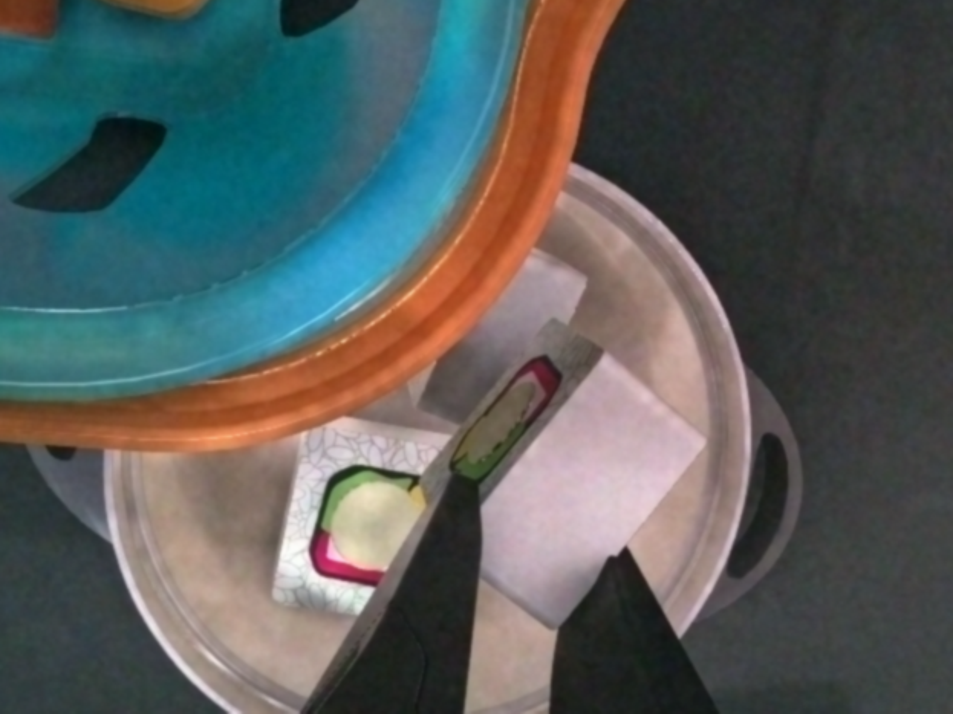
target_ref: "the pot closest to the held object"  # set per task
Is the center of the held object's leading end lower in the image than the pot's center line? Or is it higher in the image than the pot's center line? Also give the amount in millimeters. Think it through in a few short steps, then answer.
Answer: Leading end at [530, 433], pot at [448, 461]
Gap along the axis ≈ 3.8 mm
Pushed straight in, it lands at [525, 427]
Its miss has a component of 29.5 px up in the image
Scale that way ≈ 5.48 px/mm
Offset = 29.5 / 5.48 = 5.4 mm
=> higher, 5.4 mm
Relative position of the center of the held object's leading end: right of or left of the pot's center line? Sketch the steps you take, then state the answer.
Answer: Leading end at [530, 433], pot at [448, 461]
Gap along the axis ≈ 3.8 mm
Pushed straight in, it lands at [525, 427]
Its miss has a component of 77.9 px right
Scale that way ≈ 5.55 px/mm
Offset = 77.9 / 5.55 = 14.0 mm
=> right
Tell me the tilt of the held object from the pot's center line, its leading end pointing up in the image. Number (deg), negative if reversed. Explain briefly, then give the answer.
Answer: Leading end at [530, 433]
30 mm back along its center line: [569, 480]
If it were straight, that would be at [570, 482]
The difference has a component of 1.3 px up in the image
At about 6.51 px/mm, that's 1.3 / 6.51 = 0.2 mm
Its back end leans asin(0.2 / 30) = 0° that way
=> 0
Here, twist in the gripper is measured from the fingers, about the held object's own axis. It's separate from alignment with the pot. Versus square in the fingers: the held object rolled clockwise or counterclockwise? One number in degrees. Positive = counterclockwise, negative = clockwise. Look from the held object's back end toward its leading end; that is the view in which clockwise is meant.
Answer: -13
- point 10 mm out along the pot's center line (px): [455, 477]
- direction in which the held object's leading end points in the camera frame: [-0.21, -0.10, 0.97]
